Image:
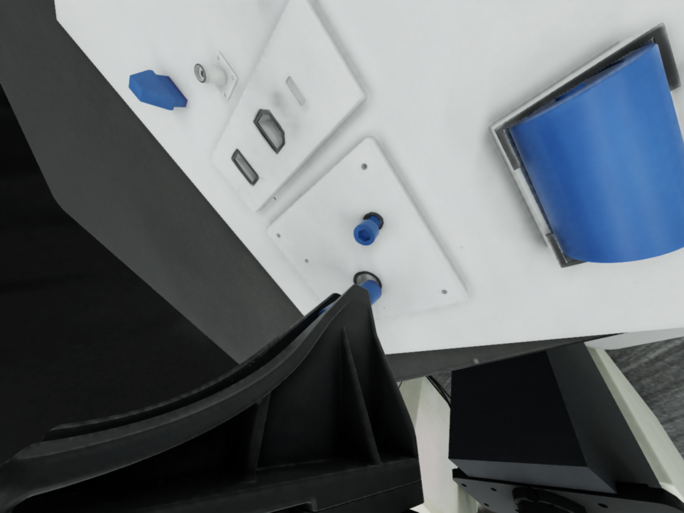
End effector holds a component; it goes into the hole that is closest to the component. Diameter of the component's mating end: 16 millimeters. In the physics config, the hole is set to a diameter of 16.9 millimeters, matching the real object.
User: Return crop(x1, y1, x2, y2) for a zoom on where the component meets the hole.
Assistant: crop(330, 220, 430, 320)
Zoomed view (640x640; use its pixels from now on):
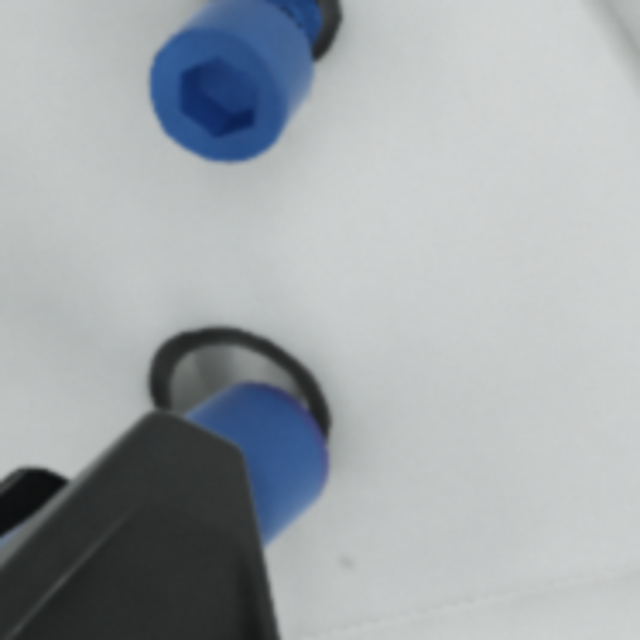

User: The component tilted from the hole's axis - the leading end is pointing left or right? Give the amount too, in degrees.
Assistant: 15° right

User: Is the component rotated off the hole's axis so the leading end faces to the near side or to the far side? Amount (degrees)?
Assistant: 10° to the far side

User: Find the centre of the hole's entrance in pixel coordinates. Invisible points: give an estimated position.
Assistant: (238, 406)

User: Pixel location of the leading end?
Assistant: (265, 448)

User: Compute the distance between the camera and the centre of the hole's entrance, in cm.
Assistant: 16.2 cm

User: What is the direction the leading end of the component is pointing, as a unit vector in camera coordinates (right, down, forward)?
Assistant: [0.57, -0.23, 0.79]

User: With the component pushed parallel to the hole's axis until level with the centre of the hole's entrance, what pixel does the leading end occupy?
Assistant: (279, 420)
